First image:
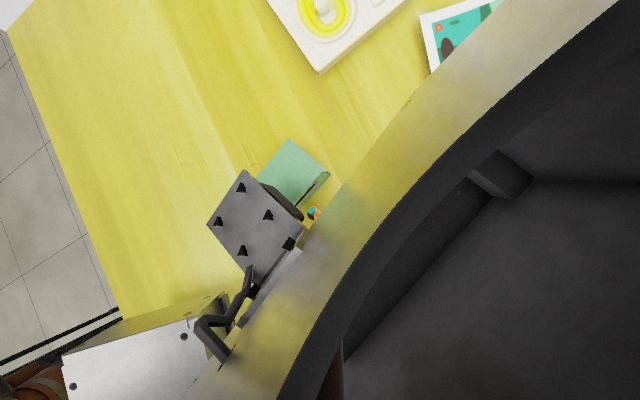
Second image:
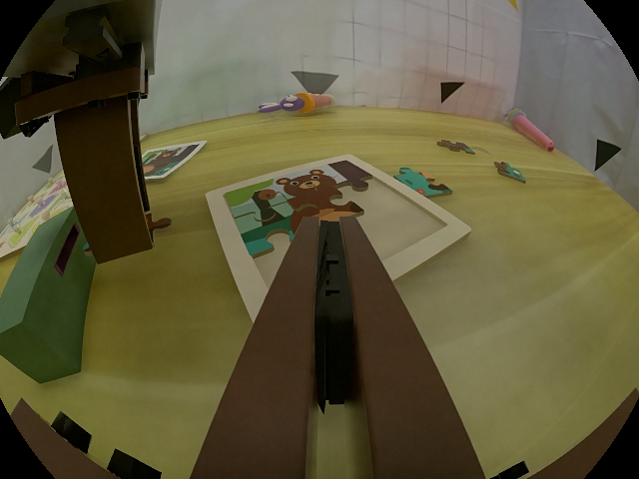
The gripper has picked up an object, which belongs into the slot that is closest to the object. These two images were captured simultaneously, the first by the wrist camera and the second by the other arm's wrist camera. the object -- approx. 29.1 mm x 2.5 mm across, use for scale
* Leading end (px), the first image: (308,209)
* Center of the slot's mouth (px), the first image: (299,200)
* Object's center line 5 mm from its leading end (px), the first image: (314,213)
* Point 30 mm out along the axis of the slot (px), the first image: (329,230)
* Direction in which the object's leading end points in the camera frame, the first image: [-0.80, -0.60, 0.00]
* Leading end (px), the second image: (84,250)
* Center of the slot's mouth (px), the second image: (68,246)
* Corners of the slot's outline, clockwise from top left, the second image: (73,224), (78,233), (63,272), (56,263)
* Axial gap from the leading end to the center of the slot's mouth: 8 mm
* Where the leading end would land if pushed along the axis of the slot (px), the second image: (72,255)
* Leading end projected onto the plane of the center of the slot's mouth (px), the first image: (300,201)
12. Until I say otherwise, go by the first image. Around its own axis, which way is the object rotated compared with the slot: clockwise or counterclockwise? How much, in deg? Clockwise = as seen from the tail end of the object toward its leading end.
0 degrees
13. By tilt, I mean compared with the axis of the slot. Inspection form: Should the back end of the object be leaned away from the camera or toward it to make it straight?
The back end should be leaned 7° toward the camera.
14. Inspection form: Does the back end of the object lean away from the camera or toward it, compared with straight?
The back end leans 7° away from the camera.
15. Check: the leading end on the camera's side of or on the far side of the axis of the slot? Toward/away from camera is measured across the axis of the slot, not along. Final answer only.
Far side
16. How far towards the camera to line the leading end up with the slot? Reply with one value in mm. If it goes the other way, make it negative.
5
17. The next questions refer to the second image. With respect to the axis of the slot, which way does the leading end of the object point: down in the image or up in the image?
Up
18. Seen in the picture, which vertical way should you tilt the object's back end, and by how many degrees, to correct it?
Up, 6°
